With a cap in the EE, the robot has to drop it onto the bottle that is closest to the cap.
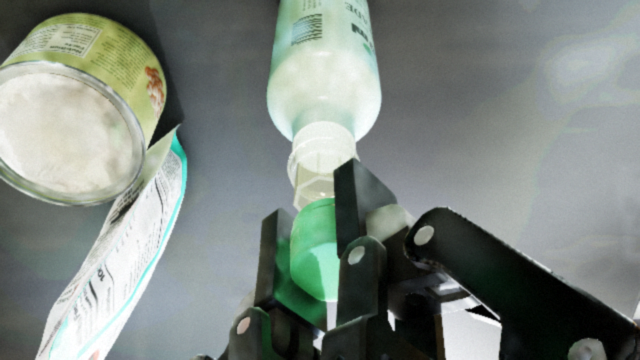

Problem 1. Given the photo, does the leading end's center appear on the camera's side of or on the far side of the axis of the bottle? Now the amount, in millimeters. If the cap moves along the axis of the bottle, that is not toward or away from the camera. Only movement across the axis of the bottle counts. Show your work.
Leading end at [333, 229], bottle at [324, 200]
Gap along the axis ≈ 19.5 mm
Pushed straight on, it lands at [332, 189]
Its miss has a component of 10.5 px towards the camera
Scale that way ≈ 2.38 px/mm
Offset = 10.5 / 2.38 = 4.4 mm
Answer: 4.4 mm to the camera's side
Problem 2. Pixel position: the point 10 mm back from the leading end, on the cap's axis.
[334, 252]
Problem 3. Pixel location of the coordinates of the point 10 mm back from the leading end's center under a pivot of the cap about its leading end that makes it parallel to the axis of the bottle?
[334, 252]
